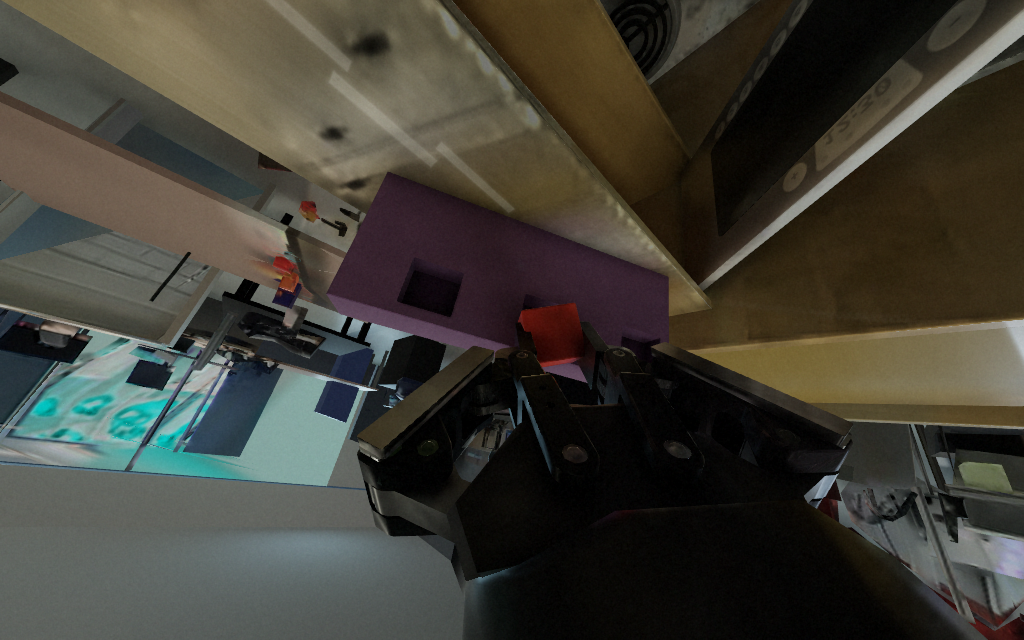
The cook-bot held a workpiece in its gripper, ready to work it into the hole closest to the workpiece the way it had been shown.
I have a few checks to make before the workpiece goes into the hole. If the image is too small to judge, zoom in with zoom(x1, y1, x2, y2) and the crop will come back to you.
zoom(470, 230, 640, 400)
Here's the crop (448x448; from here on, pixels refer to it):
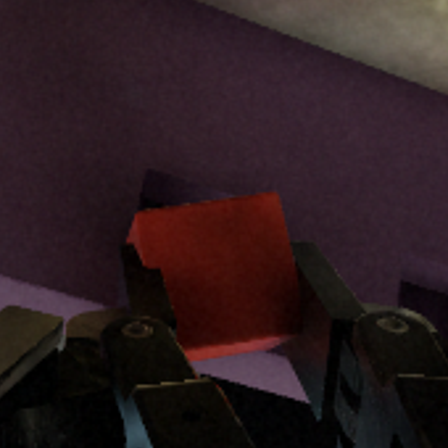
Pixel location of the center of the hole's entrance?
[195, 241]
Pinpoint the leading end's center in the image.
[196, 297]
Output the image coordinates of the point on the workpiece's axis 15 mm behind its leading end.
[208, 284]
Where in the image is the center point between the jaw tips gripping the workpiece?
[212, 282]
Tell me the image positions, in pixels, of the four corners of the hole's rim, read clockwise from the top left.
[146, 167], [261, 204], [245, 318], [122, 281]
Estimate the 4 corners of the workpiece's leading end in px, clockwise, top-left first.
[122, 246], [246, 227], [272, 349], [144, 370]
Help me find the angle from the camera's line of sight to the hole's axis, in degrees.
30
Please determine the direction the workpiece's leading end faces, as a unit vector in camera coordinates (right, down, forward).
[-0.06, 0.26, 0.96]
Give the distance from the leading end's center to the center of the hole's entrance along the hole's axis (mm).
7
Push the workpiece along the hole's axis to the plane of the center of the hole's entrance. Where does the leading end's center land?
[186, 304]
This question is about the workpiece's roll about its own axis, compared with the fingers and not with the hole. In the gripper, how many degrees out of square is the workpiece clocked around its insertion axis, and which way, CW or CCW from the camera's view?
8° CCW
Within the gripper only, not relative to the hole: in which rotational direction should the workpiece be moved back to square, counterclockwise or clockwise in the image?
Clockwise
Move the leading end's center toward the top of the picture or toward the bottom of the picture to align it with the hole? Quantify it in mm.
16 mm up
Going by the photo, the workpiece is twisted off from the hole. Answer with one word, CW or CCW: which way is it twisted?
CCW
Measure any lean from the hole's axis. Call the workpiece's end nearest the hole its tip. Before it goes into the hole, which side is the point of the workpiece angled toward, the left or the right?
It's angled toward the right.
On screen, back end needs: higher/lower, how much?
Higher, 5°
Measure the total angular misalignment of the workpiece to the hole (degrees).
14
